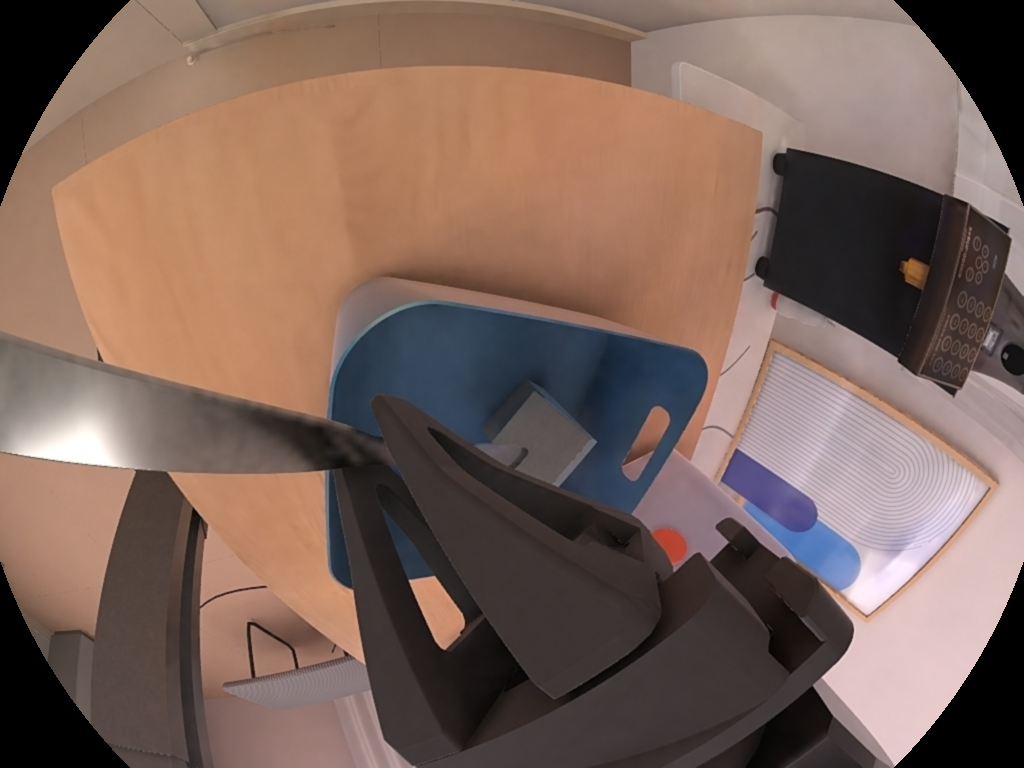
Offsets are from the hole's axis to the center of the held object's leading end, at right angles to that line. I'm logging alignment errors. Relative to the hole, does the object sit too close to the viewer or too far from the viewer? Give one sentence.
It sits too close to the viewer.
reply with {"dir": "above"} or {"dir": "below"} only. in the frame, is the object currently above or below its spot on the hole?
{"dir": "above"}
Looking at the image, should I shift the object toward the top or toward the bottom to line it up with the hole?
Shift it toward the bottom of the image.
